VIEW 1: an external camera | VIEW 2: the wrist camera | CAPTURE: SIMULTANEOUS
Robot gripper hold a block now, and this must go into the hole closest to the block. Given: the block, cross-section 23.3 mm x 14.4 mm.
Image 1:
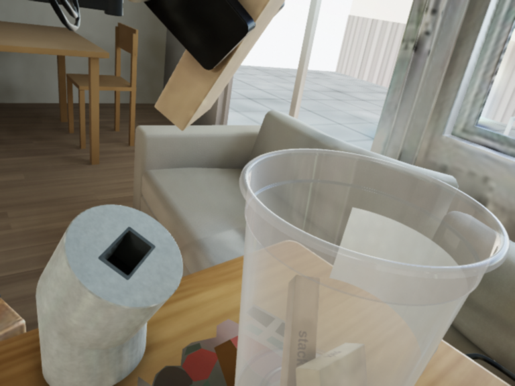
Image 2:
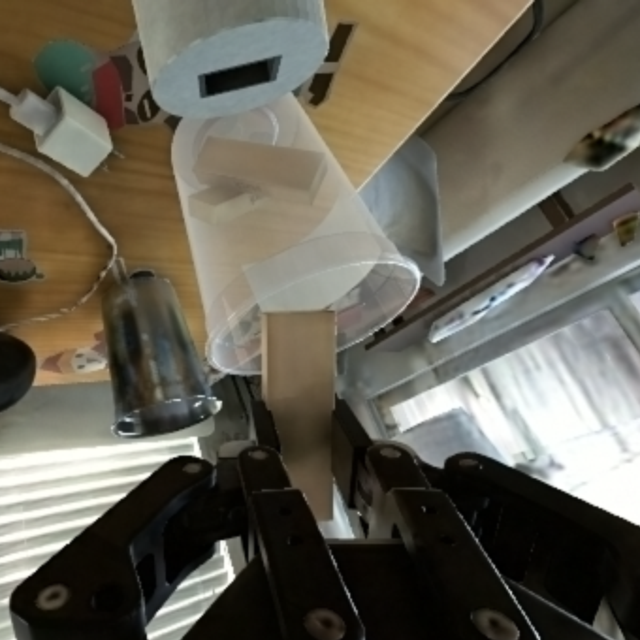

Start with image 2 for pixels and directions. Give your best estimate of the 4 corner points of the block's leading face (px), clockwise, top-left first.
(260, 311), (325, 309), (336, 310), (265, 313)
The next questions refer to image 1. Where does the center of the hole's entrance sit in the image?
(128, 252)
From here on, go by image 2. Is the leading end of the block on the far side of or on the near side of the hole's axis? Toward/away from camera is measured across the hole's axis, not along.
Near side
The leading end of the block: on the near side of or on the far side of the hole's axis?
Near side
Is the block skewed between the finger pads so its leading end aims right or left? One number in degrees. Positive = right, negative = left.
-1
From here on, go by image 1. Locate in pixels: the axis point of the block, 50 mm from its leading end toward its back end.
(247, 5)
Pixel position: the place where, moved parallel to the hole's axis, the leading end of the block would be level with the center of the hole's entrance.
(105, 228)
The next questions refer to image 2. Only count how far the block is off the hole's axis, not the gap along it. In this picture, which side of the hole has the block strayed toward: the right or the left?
It has strayed toward the right.
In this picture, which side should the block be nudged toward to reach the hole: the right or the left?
It should be nudged toward the left.
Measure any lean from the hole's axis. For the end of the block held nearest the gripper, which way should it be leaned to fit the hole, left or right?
right
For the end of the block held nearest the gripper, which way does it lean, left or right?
left
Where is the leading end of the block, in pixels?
(296, 311)
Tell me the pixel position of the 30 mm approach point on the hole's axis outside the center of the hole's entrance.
(254, 166)
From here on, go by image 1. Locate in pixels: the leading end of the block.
(183, 108)
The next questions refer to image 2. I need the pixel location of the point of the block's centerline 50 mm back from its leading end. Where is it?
(297, 449)
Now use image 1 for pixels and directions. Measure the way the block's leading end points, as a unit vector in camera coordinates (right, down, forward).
[-0.54, 0.53, 0.65]
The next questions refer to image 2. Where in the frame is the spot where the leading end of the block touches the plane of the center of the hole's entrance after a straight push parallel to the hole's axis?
(250, 50)
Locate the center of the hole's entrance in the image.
(238, 78)
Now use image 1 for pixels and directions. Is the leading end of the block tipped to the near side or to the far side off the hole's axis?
Far side
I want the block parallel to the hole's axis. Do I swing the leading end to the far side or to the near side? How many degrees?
Near side, 10°
